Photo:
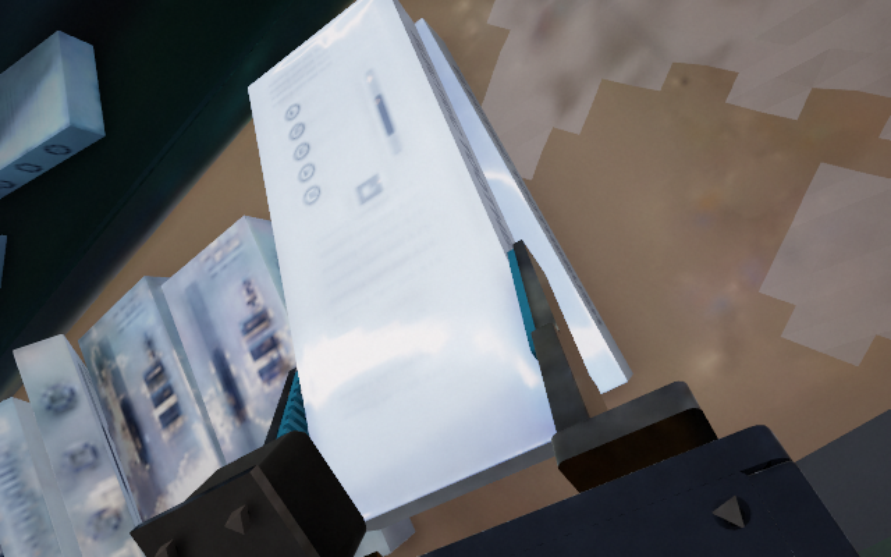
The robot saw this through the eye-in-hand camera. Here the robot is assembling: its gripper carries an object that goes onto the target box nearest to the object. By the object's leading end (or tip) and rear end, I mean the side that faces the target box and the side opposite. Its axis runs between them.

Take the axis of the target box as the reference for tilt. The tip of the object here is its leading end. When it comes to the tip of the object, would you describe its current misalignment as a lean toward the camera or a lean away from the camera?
Toward

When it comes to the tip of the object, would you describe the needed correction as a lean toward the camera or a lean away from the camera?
Away

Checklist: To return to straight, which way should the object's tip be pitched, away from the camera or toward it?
The tip should be pitched 9.3° away from the camera.

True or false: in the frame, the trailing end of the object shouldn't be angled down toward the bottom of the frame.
False

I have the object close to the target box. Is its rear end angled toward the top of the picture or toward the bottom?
Top

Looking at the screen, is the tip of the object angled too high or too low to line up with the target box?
Too low

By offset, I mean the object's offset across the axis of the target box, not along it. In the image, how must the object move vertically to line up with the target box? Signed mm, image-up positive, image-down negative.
+8.2 mm

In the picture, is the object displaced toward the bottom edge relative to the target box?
Yes

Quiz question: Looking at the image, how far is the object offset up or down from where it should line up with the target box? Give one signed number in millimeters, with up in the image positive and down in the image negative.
-8.2 mm

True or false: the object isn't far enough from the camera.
True

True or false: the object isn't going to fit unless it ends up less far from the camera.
False
